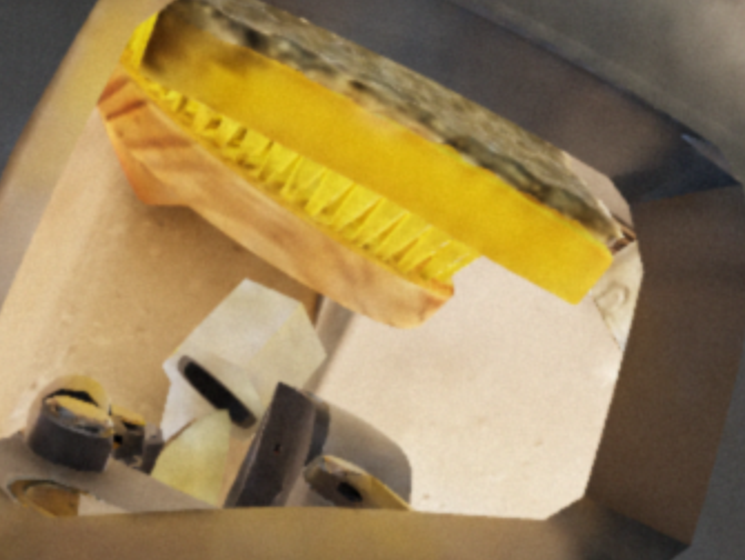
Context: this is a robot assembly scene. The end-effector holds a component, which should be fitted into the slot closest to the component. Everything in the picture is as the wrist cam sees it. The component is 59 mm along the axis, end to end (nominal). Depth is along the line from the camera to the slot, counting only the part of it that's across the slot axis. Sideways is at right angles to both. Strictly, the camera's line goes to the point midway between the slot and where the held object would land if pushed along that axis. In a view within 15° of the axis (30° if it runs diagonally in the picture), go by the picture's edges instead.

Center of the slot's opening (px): (215, 393)
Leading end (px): (225, 409)
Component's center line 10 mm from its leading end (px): (203, 446)
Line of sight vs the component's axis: 69°

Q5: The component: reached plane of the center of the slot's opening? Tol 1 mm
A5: Yes
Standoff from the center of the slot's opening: 0.4 mm

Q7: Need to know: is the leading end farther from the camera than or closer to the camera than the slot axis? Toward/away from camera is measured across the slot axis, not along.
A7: Farther

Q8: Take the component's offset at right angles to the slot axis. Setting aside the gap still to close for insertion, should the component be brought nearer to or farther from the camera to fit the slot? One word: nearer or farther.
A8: nearer

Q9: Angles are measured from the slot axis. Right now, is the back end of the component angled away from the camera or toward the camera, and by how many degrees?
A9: Away from the camera, 10 degrees

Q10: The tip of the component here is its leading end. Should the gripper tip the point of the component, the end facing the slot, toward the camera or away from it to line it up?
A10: Away from it

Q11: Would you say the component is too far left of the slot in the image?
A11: No

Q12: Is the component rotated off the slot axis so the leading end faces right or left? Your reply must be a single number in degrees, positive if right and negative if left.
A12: -11

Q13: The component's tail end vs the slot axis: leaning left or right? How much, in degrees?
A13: 11° right
